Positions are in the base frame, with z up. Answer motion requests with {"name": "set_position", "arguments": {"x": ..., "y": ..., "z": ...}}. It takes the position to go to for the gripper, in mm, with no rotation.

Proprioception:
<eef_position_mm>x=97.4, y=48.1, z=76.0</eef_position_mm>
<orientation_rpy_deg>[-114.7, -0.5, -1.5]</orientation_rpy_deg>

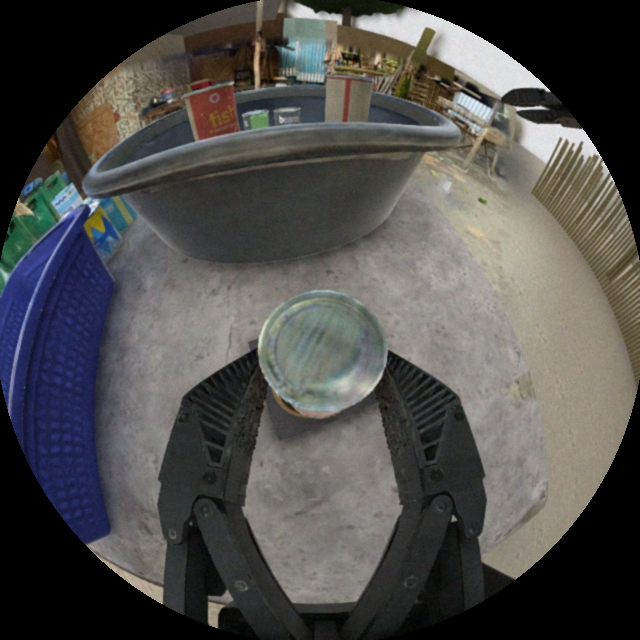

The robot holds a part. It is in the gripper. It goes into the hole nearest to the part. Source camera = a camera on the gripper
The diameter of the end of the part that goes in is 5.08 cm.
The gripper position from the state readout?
x=97.4, y=48.1, z=76.0

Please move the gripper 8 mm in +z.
{"name": "set_position", "arguments": {"x": 97.4, "y": 48.1, "z": 84.0}}
